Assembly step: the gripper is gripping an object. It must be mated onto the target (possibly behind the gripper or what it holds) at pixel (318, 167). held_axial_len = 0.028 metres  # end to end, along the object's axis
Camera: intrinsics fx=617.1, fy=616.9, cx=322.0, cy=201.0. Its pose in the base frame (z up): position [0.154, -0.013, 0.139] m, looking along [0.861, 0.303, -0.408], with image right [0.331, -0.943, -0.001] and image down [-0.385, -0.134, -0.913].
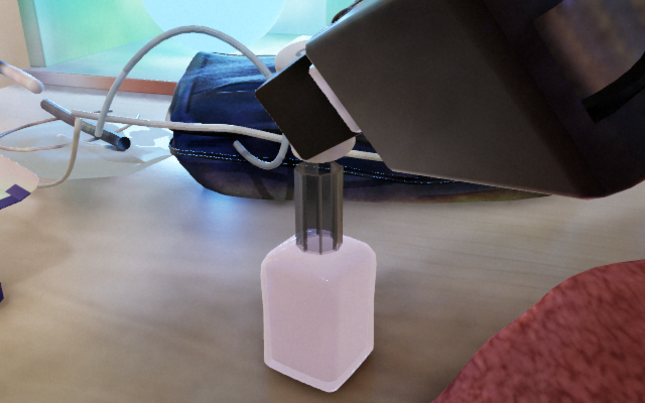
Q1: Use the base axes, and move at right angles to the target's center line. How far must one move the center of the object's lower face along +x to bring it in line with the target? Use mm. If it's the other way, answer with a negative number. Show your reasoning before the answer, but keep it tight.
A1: Move right ≈ -1.3 mm, along [0.33, -0.94, 0.00]
Move farther from the camera ≈ -2.2 mm, along [0.94, 0.33, 0.00]
x: -1.3 × 0.33 + -2.2 × 0.94 = -2.5 mm
Final answer: -2.5

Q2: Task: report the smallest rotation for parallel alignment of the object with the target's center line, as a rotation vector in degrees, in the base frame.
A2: [3, 17, 0]

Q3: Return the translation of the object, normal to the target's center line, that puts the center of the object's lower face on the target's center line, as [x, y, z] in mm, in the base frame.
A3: [-2.5, 0.5, 0.0]

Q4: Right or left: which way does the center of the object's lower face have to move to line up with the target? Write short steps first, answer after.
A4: Bottom at (323, 144), target at (318, 167)
Gap along the axis ≈ 6.1 mm
Pushed straight on, it lands at (323, 164)
Its miss has a component of 4.8 px right
Scale that way ≈ 3.59 px/mm
Offset = 4.8 / 3.59 = 1.3 mm
Final answer: Left

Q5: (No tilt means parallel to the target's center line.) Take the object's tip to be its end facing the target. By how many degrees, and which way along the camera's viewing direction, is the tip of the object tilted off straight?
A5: 15° away from the camera

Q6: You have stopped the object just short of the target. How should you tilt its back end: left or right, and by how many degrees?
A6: Right, 8°

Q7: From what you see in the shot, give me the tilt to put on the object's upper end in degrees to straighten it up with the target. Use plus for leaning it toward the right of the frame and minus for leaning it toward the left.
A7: 8°
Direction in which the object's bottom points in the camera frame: [0.14, 0.77, 0.63]
